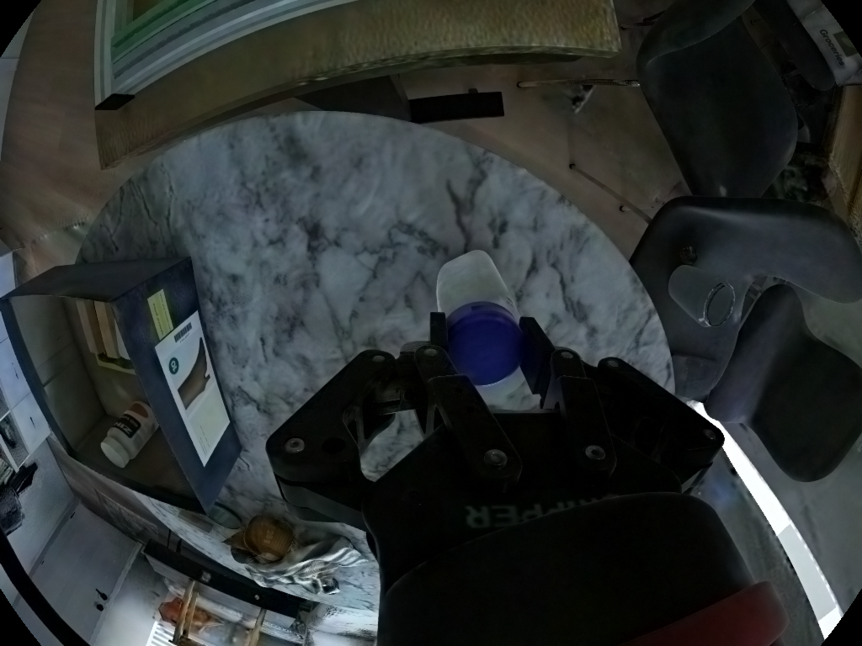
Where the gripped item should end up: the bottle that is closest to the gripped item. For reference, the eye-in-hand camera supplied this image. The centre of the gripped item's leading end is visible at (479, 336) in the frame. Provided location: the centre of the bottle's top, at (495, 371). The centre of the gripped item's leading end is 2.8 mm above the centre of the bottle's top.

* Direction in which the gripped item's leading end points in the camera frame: [0.00, -0.44, 0.90]
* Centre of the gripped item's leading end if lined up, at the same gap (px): (496, 374)
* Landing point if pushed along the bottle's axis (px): (478, 334)

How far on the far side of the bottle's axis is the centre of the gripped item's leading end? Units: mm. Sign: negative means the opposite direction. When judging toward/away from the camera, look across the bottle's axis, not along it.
-25.1

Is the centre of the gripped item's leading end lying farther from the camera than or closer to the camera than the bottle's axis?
Closer

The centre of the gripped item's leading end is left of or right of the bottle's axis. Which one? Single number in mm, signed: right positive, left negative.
-3.6

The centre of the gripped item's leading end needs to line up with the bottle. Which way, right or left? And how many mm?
Right, 3.6 mm
